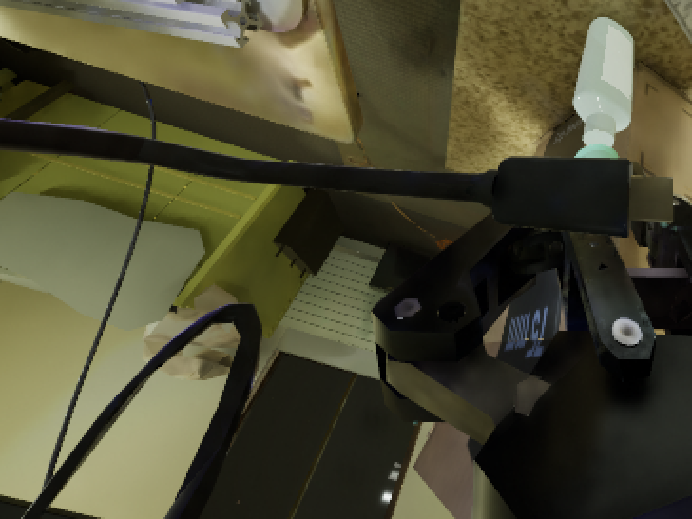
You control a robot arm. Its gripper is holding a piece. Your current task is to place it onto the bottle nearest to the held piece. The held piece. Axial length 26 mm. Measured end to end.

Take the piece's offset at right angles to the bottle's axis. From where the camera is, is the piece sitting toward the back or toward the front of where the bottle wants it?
front

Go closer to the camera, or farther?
Farther.

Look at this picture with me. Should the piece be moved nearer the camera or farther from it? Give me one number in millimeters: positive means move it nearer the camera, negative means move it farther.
-12 mm

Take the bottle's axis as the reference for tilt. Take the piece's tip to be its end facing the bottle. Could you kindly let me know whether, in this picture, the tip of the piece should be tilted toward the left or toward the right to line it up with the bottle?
The tip should be tilted toward the right.

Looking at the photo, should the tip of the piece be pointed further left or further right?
It should be pointed further right.

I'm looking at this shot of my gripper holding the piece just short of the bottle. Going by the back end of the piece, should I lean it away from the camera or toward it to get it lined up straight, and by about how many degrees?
Away from the camera, 13.6°

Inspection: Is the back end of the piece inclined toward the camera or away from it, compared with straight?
The back end is inclined 13.6° toward the camera.

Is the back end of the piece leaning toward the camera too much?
Yes
